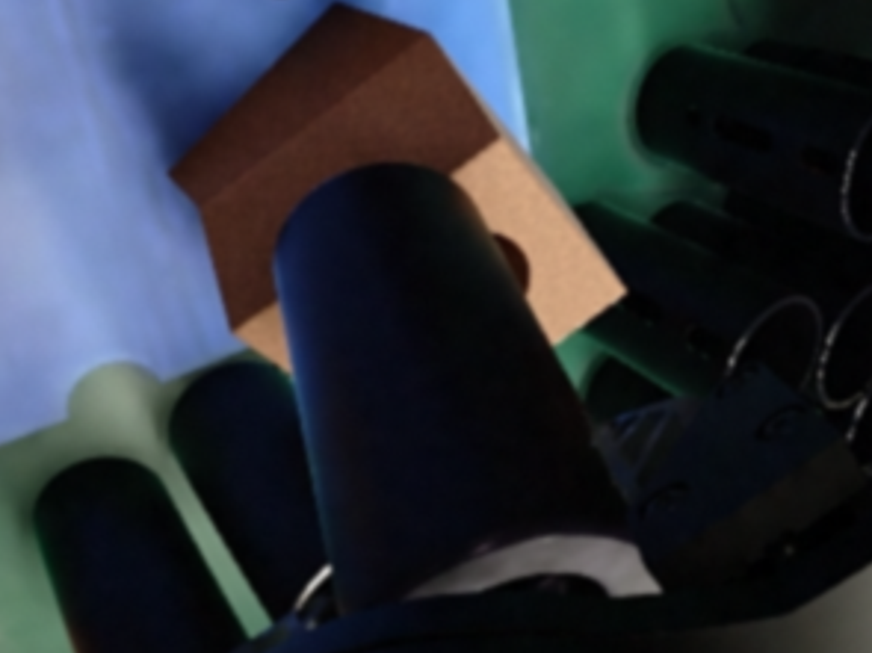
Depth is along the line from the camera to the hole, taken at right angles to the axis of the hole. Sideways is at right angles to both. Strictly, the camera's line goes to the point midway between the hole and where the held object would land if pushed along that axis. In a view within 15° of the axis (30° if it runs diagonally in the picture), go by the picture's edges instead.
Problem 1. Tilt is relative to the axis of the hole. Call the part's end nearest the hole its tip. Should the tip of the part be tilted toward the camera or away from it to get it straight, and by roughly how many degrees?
Toward the camera, 11.4°
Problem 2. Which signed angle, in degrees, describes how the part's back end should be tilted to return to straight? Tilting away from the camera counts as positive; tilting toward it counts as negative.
+11.4°
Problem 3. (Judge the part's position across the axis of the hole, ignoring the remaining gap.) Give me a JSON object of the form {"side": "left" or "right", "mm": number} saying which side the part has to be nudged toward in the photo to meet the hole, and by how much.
{"side": "right", "mm": 8.3}
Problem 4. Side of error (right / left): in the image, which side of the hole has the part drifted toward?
Left
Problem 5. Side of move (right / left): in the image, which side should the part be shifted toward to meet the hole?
Right
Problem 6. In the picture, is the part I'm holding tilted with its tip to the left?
No
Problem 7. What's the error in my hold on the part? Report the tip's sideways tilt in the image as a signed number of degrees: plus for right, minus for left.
2.7°
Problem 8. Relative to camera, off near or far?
Near
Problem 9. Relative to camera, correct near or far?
Far
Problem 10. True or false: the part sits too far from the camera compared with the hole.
False
